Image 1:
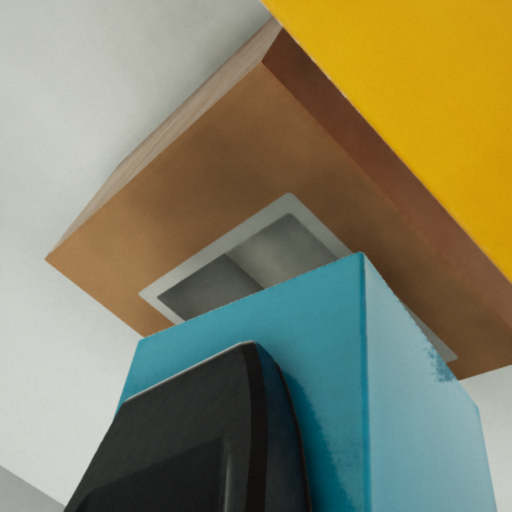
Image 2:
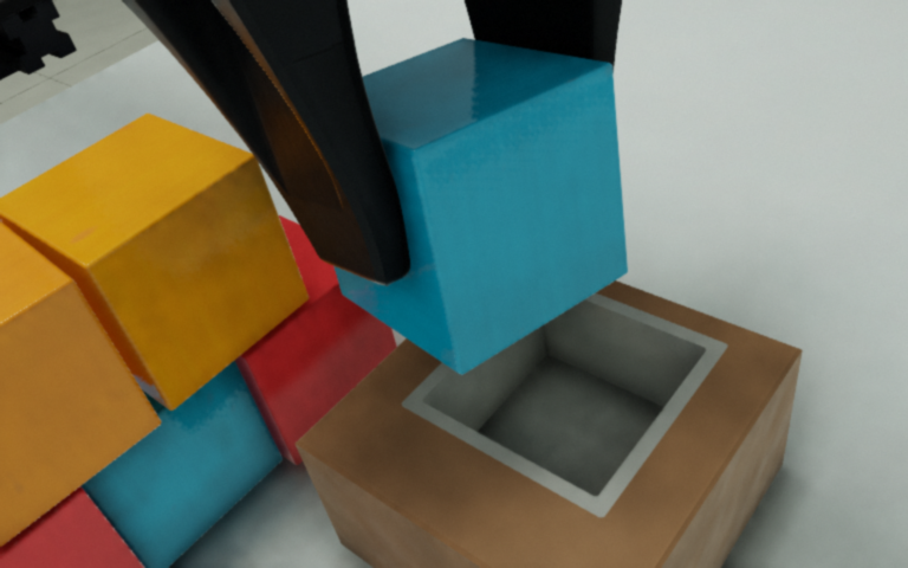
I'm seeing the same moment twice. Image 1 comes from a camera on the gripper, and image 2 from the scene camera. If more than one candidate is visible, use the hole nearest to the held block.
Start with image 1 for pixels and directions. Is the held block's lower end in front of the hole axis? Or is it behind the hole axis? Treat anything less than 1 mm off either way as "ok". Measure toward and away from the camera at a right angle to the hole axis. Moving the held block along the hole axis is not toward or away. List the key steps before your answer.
Image 1: leading end at (310,373), hole at (288,323)
Image 2: leading end at (480,285), hole at (563,374)
Let g be the gap along the axis, d the offset away from image 1's camera, and s the offset to the right in image 1
s ≈ 6.2 mm
In image 1 it looks 6.2 mm out along the axis: 0.77 g + 0.63 d - 0.02 s = 6.2
In image 2 it looks -13.8 mm across the axis (right is positive): 1.0 d + 0.04 s = -13.8
Solving: g = 19.7 mm, d = -14.0 mm
Final answer: In front

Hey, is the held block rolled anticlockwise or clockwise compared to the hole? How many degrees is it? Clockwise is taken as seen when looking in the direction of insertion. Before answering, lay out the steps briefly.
Across its leading end, its midline runs from (213,403) to (427,336)
Matched to the hole, that would run from (228,414) to (412,321)
So it's rolled about 12° clockwise
Final answer: Clockwise, 12°

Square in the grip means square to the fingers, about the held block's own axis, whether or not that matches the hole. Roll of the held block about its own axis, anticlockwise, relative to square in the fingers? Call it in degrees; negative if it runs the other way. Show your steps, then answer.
Across its leading end, its midline runs from (213,403) to (427,336)
Square in the fingers, that would run from (215,405) to (425,333)
So it's rolled about 2° clockwise
Final answer: -2

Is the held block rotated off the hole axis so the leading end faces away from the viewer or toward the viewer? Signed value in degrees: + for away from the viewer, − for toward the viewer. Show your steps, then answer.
Leading end at (310,373)
10 mm back along its center line: (307,429)
If it were straight, that would be at (295,427)
The difference has a component of 1.0 px toward the viewer
At about 3.57 px/mm, that's 1.0 / 3.57 = 0.3 mm
Its tail end leans asin(0.3 / 10) = 2° that way, so its leading end points away from the viewer
Final answer: 2

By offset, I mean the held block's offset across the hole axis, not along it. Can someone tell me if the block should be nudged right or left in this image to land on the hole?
It should be nudged left.

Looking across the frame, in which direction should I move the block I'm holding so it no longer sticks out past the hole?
To the left.
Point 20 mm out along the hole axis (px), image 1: (260,408)
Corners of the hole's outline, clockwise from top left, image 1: (155,297), (289,211), (436,353), (287,405)
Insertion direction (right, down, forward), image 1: [0.28, -0.66, 0.70]
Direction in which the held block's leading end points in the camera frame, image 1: [0.11, -0.68, 0.73]
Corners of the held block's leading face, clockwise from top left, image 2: (341,295), (493,216), (629,273), (461,377)
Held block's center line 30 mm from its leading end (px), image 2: (452,137)
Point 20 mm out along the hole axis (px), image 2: (555,300)
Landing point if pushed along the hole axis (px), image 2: (493,356)
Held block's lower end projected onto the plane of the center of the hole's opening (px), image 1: (333,286)

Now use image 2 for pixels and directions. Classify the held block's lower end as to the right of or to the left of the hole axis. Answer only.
Left

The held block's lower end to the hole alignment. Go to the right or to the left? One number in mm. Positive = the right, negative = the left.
13.3
